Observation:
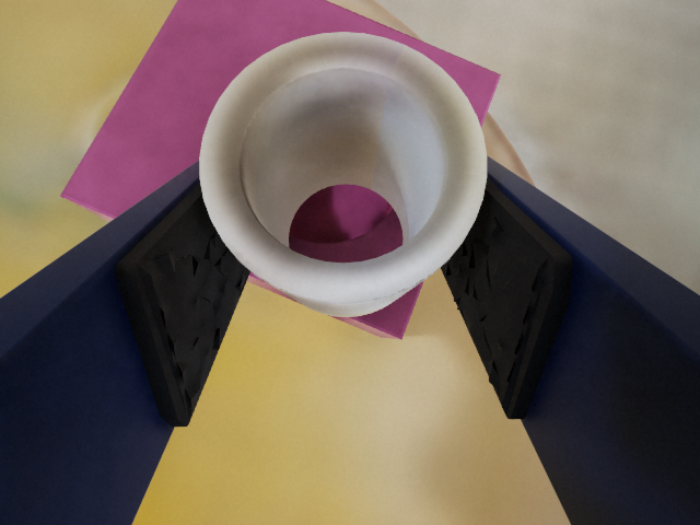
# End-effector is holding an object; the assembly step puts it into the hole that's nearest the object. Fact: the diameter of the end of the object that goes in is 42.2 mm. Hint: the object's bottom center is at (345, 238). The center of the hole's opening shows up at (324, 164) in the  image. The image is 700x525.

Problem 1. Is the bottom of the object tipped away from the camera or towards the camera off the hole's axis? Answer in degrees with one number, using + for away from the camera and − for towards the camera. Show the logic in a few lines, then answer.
If it were straight, the object would be seen about 14° from end-on
It's seen about 14° from end-on
Its top leans 14 - 14 = 0°
Answer: 0
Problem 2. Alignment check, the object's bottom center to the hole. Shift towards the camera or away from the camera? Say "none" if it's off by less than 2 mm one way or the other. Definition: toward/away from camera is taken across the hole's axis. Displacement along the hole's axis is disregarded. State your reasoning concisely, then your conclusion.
Bottom at (345, 238), hole at (324, 164)
Gap along the axis ≈ 3.4 mm
Pushed straight in, it lands at (345, 241)
Its miss has a component of 72.9 px towards the camera
Scale that way ≈ 3.4 px/mm
Offset = 72.9 / 3.4 = 21.4 mm
Answer: away
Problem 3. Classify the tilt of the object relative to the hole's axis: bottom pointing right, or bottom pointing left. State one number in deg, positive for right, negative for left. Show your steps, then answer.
Bottom at (345, 238)
30 mm back along its center line: (344, 198)
If it were straight, that would be at (356, 200)
The difference has a component of 12.1 px left
At about 5.23 px/mm, that's 12.1 / 5.23 = 2.3 mm
Its top leans asin(2.3 / 30) = 4° that way, so its bottom points right
Answer: 4
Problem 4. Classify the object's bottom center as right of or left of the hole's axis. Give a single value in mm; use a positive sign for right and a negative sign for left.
8.3
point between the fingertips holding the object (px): (344, 204)
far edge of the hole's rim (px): (334, 92)
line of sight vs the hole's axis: 24°
